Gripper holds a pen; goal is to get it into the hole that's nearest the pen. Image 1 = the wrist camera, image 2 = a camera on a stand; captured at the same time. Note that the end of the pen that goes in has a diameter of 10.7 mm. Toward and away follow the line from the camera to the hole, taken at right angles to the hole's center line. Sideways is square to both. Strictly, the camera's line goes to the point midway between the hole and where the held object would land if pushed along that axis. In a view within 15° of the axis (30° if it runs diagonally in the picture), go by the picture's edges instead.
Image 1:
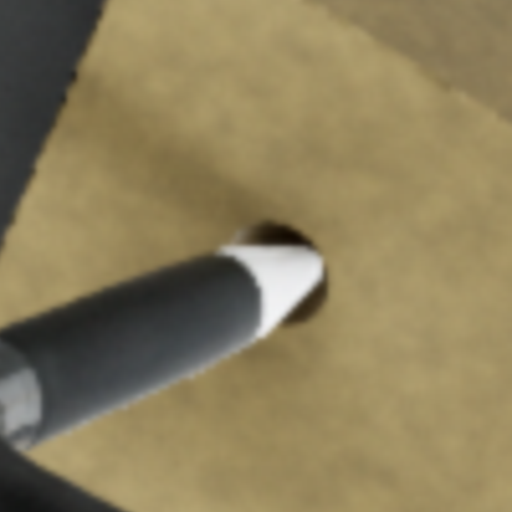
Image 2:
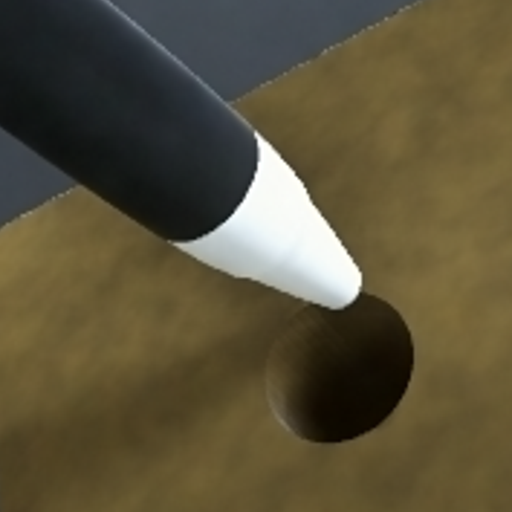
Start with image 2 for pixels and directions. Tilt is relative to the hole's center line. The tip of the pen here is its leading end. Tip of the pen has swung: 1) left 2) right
2
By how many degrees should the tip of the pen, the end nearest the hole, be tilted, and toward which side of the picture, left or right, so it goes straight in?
8° to the left
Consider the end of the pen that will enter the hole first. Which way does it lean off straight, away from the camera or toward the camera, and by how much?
Toward the camera, 9°
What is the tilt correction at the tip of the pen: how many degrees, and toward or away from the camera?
9° away from the camera
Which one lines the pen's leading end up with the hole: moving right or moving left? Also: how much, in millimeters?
4 mm left
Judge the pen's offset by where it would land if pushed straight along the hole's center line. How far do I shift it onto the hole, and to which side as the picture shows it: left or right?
4 mm to the left
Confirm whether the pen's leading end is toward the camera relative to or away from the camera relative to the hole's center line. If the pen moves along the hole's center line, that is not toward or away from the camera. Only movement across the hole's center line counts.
Away
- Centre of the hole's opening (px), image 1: (276, 274)
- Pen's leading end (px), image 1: (308, 265)
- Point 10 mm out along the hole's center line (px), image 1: (240, 310)
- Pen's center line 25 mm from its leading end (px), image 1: (185, 316)
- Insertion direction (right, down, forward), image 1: [0.38, -0.27, 0.89]
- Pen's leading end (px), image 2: (343, 288)
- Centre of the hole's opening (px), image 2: (337, 364)
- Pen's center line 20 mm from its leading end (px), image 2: (188, 168)
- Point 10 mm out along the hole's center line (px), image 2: (287, 311)
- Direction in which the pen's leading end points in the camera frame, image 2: [0.59, 0.54, 0.60]
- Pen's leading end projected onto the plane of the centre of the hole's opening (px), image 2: (352, 300)
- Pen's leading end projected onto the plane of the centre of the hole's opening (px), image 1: (315, 257)
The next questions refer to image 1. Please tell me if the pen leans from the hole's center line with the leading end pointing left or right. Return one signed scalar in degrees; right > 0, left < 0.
12
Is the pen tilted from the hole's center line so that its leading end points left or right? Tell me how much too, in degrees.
12° right
